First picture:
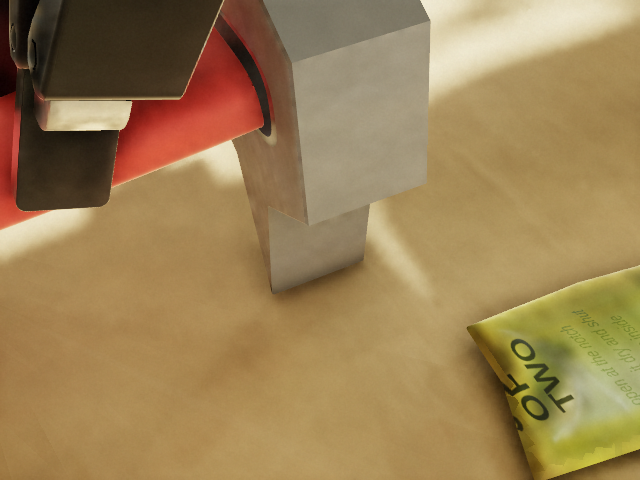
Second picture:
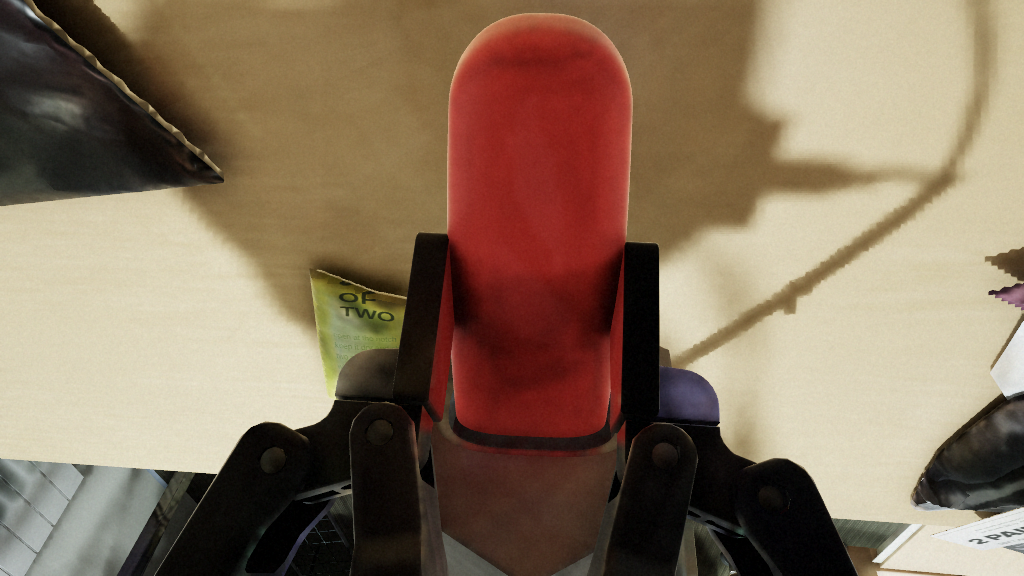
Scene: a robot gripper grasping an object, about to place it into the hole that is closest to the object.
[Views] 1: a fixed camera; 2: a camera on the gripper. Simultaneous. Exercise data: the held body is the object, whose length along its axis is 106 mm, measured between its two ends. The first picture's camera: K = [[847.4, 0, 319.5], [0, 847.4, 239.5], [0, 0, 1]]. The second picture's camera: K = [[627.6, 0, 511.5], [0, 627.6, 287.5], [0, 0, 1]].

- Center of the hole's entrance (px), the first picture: (236, 68)
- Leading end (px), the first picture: (233, 69)
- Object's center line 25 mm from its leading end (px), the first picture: (145, 104)
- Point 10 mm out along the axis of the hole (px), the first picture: (201, 78)
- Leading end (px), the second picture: (531, 408)
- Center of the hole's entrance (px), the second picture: (532, 409)
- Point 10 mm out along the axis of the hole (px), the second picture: (533, 389)
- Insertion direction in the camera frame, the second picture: [0.00, 0.69, 0.72]
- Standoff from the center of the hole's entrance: 1.1 mm
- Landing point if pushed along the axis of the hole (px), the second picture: (530, 410)
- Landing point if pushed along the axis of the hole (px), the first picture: (236, 68)
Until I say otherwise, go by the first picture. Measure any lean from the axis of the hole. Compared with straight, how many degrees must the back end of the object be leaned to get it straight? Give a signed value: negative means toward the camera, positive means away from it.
-2°
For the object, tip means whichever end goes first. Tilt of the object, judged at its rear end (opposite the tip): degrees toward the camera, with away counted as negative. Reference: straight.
-2°
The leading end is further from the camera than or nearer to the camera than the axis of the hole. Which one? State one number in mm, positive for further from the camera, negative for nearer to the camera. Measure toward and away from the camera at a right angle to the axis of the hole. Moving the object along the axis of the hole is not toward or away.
-0.6
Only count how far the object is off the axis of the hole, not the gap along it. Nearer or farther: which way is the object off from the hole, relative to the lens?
Nearer
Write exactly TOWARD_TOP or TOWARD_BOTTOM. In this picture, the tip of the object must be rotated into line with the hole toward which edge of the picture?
TOWARD_BOTTOM
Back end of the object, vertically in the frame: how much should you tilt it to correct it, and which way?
5°, up
